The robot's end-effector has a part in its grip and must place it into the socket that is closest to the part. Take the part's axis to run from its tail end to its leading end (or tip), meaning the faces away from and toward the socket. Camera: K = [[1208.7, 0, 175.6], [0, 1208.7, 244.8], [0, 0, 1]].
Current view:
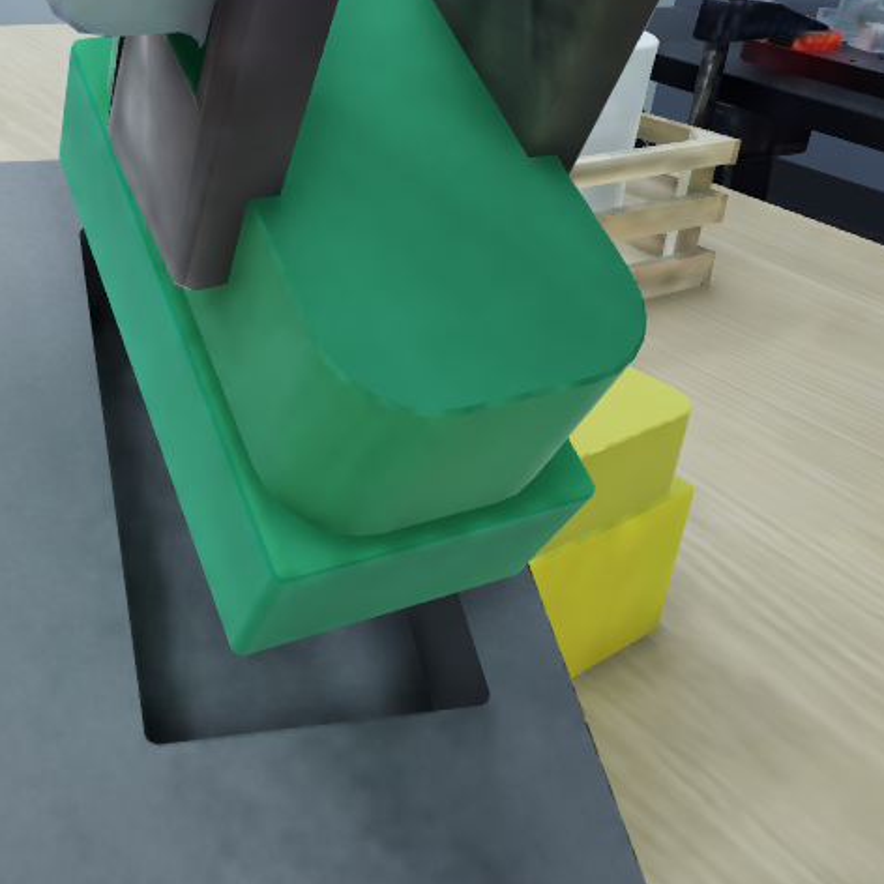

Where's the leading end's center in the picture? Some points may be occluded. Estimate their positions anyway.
(268, 342)

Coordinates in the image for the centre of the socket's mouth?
(258, 433)

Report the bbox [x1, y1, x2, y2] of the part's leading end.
[56, 115, 524, 658]

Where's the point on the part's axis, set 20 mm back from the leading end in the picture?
(312, 231)

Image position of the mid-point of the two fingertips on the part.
(317, 178)

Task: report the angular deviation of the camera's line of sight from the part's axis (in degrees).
35.2

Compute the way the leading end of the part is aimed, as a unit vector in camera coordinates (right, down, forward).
[-0.15, 0.60, 0.79]

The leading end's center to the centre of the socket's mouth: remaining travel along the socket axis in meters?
0.0127 m

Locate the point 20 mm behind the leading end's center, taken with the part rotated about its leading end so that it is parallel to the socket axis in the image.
(301, 218)

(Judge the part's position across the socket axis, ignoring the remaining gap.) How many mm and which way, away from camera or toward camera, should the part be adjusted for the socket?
3.3 mm toward the camera.

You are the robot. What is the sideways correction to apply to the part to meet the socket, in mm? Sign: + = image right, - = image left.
+1.6 mm

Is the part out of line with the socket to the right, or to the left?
left

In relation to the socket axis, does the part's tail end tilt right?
Yes

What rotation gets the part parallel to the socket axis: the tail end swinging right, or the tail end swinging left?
Left

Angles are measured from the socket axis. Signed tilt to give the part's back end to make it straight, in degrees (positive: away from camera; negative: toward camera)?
+3.5°

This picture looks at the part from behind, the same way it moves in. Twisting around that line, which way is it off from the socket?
Counterclockwise.

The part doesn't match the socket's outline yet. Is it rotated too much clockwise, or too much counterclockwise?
It's rotated too much counterclockwise.

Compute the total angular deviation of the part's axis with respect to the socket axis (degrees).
5.2
